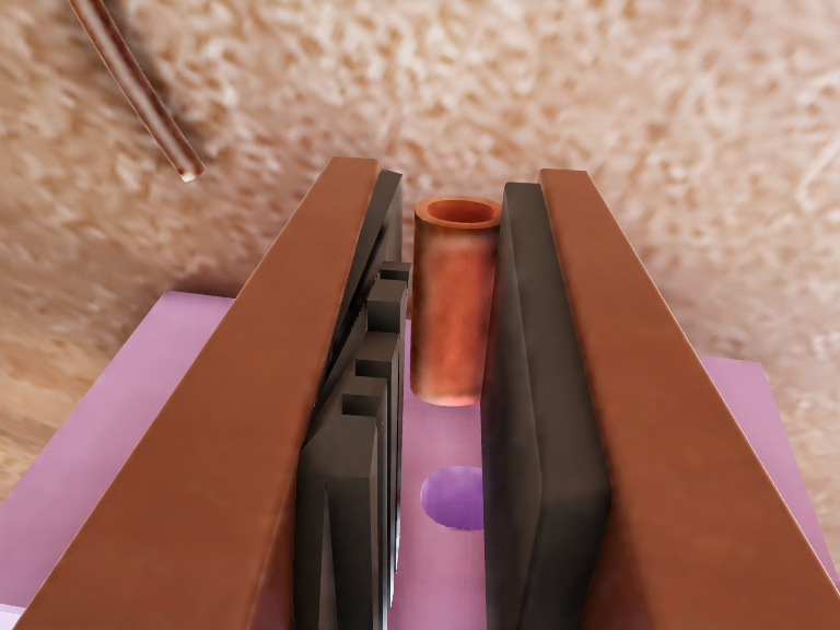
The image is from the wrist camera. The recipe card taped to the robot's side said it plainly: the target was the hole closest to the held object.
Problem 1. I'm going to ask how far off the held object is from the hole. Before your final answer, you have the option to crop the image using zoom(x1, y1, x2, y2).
zoom(270, 100, 760, 590)
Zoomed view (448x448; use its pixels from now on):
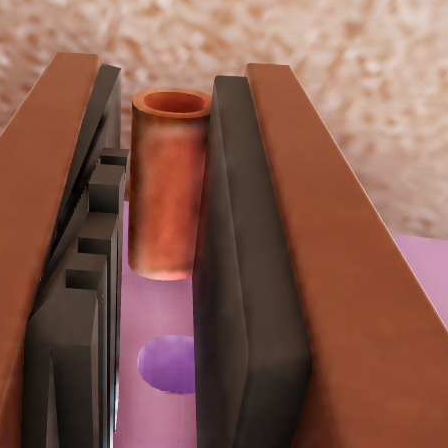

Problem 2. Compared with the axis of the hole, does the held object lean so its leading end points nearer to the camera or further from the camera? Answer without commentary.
nearer

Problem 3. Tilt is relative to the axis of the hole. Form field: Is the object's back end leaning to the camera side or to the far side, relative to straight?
The back end leans 4.6° to the far side.

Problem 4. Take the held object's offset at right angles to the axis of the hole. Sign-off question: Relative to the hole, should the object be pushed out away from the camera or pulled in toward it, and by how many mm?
In toward the camera, 4.8 mm

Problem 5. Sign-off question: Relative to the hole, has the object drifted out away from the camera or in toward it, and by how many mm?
Out away from the camera, 4.8 mm

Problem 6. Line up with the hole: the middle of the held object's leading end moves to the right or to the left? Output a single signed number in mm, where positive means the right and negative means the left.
3.1

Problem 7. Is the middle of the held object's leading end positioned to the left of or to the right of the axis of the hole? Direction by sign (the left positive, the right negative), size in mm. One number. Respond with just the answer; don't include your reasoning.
3.1
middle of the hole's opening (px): (178, 363)
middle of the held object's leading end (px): (163, 260)
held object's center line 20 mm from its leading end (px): (174, 107)
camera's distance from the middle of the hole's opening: 8.1 cm
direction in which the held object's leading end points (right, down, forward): [-0.03, 0.83, 0.55]
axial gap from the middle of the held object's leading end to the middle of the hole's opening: 12.7 mm
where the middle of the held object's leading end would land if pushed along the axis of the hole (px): (157, 330)
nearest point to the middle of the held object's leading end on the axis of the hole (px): (186, 293)
